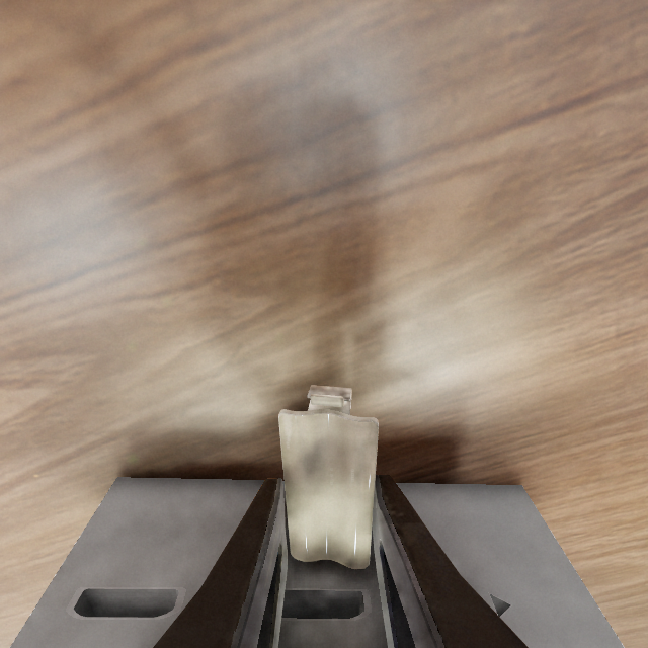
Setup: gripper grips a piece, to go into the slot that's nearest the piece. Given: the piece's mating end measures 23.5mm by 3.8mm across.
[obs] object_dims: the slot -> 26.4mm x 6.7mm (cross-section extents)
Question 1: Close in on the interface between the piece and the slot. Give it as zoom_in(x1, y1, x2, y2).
zoom_in(60, 248, 460, 648)
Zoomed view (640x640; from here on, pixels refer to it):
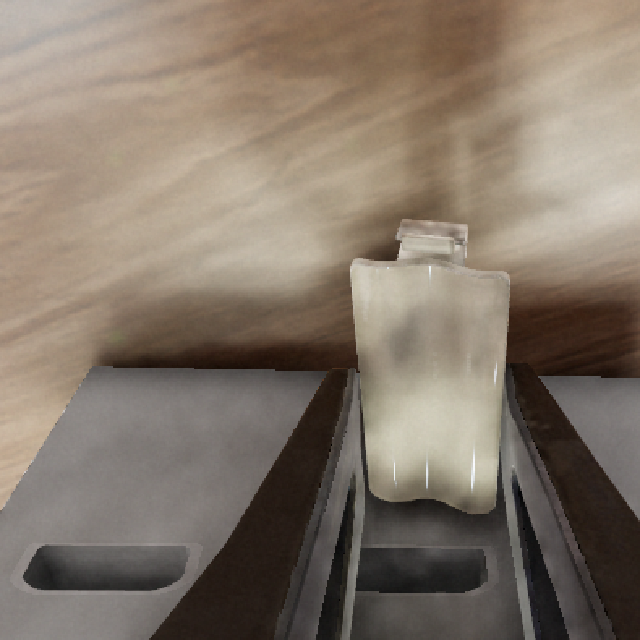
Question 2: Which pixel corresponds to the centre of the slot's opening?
(411, 569)
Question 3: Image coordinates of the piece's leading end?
(432, 503)
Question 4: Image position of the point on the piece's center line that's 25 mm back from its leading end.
(431, 412)
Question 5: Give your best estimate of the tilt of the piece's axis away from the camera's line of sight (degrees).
31
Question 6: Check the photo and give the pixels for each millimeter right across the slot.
5.8
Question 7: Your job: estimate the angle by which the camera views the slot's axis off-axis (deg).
26
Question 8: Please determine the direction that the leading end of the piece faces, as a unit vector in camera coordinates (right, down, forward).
[0.01, 0.90, 0.43]
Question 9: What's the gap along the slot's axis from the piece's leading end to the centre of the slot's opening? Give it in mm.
2.6 mm
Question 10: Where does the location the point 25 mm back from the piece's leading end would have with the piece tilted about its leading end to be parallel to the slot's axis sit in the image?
(440, 412)
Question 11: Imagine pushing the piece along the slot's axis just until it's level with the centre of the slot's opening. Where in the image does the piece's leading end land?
(431, 512)
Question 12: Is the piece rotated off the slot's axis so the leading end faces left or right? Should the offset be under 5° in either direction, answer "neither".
neither
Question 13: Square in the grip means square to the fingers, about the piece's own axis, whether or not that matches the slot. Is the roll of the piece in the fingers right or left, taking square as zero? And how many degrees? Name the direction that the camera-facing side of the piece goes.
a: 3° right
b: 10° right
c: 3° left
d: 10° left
d
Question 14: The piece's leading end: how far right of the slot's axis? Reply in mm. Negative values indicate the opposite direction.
2.7
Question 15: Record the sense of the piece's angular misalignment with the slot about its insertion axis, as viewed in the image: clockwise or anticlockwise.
clockwise
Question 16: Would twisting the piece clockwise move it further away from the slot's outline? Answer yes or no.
Yes
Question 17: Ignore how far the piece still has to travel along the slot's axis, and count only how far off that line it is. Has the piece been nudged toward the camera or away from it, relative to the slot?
Away from it
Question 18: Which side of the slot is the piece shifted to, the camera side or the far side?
The far side, 9.9 mm.
